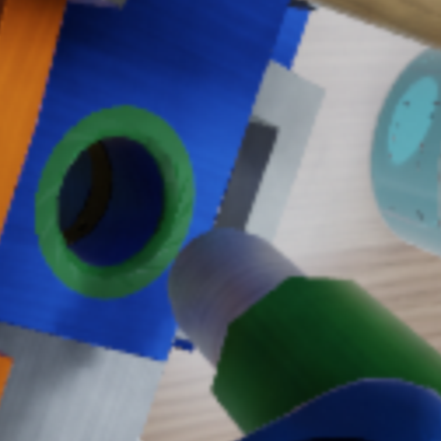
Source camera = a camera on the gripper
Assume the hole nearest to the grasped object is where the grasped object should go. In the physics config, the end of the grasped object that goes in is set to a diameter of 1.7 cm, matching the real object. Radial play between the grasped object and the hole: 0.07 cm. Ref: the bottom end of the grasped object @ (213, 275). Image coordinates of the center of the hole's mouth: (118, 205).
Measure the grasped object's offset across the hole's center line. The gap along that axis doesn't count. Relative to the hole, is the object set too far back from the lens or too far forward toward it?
Too far back from the lens, 10 mm.
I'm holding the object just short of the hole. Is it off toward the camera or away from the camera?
It's off away from the camera.
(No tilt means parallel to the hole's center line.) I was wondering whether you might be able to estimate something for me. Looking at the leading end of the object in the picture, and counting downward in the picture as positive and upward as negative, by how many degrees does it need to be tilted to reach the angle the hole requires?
+14°
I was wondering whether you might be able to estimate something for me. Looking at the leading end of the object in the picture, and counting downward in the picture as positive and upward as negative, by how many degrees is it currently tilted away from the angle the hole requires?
-14°
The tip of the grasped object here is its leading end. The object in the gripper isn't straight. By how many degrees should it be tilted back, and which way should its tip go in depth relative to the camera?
8°, tip toward the camera
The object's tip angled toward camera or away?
away
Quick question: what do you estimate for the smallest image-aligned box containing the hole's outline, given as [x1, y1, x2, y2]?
[58, 133, 174, 273]
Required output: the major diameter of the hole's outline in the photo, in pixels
143 px
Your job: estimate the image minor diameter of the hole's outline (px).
114 px
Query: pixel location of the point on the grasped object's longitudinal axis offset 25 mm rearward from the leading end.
(301, 363)
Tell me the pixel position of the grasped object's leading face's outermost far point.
(254, 291)
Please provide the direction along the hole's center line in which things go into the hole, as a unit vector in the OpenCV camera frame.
[-0.65, -0.32, 0.69]
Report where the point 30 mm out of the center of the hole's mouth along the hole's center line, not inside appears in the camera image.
(260, 253)
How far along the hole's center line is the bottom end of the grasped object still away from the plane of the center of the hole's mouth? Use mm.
13 mm
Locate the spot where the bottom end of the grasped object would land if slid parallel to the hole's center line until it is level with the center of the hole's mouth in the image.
(159, 254)
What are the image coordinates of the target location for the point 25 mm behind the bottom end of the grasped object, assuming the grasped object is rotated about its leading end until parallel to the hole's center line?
(341, 323)
